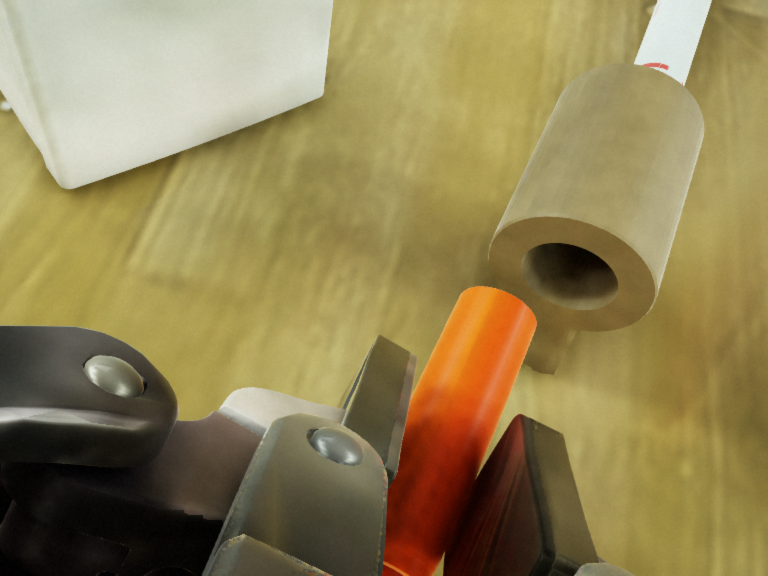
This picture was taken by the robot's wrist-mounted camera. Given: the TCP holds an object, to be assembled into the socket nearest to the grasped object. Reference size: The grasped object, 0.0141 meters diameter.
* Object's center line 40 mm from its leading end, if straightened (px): (405, 522)
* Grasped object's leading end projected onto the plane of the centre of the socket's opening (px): (517, 266)
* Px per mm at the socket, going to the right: 5.9
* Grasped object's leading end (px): (497, 311)
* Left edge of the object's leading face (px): (459, 296)
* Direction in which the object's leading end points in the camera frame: [0.42, -0.77, 0.49]
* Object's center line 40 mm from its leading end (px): (403, 526)
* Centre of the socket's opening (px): (568, 277)
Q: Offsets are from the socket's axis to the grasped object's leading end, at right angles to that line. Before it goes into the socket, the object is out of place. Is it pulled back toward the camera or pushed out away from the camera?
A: Pushed out
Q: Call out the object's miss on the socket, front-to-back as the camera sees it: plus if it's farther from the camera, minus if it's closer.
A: +2.1 mm
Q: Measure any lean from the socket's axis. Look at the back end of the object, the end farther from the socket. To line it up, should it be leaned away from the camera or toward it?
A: Toward it
